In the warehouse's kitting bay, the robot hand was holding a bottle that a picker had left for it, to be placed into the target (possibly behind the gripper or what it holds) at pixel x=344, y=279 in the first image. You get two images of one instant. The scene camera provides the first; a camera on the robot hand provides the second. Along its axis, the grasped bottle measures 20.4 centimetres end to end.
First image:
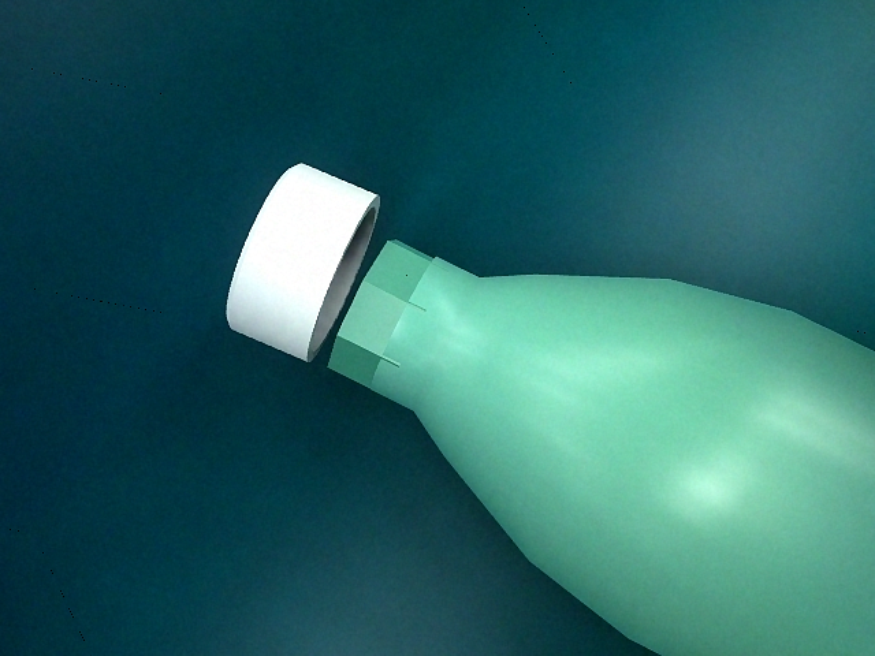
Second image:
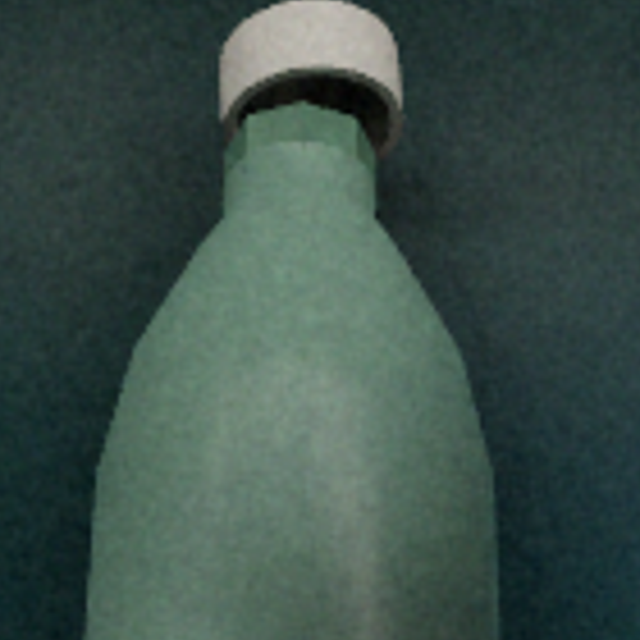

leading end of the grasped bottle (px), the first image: [362, 302]
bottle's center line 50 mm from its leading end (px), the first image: [629, 435]
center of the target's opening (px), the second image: [312, 128]
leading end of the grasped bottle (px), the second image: [300, 152]
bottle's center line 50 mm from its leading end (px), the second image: [295, 411]
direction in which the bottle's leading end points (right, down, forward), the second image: [0.03, -0.91, 0.41]
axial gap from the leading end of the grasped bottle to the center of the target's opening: 4 mm
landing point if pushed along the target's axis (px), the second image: [299, 132]
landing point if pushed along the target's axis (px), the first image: [338, 292]

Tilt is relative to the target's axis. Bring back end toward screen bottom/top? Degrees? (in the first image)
Toward screen top, 3°

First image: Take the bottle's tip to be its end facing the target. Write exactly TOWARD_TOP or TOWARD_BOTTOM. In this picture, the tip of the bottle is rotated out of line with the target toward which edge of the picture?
TOWARD_TOP

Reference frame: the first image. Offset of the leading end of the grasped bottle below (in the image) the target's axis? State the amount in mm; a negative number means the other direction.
+2
